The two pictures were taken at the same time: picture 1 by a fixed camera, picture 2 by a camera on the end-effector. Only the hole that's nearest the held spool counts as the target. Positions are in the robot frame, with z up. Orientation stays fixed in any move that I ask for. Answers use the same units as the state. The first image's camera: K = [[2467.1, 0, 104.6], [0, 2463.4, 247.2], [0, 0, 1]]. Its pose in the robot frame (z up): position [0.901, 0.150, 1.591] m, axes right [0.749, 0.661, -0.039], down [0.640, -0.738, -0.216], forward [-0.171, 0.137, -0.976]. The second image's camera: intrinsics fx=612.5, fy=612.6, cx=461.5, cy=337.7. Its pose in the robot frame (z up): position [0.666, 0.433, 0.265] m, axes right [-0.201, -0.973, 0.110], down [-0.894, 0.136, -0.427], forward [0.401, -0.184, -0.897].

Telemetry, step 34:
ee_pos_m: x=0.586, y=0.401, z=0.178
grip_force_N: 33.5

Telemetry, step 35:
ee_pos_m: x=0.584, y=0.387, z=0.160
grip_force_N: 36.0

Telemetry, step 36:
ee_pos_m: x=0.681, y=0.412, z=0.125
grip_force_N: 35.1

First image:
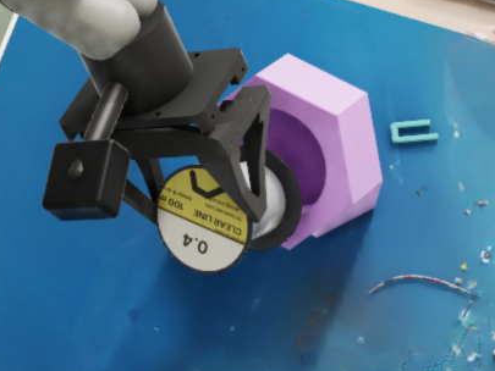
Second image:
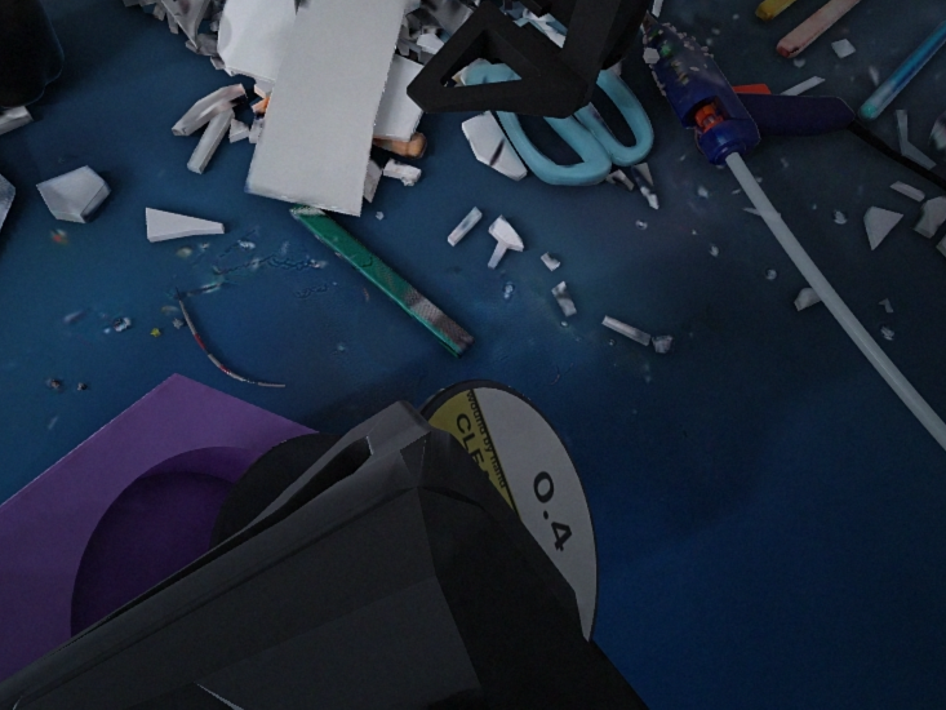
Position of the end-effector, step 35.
x=0.584, y=0.387, z=0.160
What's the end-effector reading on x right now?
0.681
